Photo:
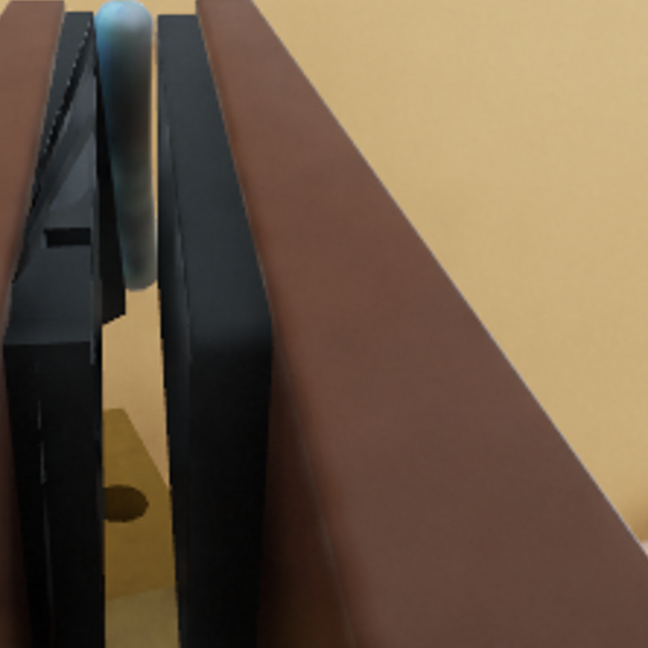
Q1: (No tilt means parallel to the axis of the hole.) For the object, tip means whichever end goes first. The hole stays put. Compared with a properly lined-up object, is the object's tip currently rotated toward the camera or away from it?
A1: The tip is rotated 22° away from the camera.

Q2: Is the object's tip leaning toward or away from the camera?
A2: It's leaning away from the camera.

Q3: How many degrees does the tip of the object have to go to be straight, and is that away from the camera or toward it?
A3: 22°, toward the camera

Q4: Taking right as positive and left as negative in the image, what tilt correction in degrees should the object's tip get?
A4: -5°

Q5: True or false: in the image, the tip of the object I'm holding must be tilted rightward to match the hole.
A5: False

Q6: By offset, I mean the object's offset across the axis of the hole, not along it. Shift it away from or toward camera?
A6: Away

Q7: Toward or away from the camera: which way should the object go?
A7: Away from the camera

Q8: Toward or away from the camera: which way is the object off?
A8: Toward the camera
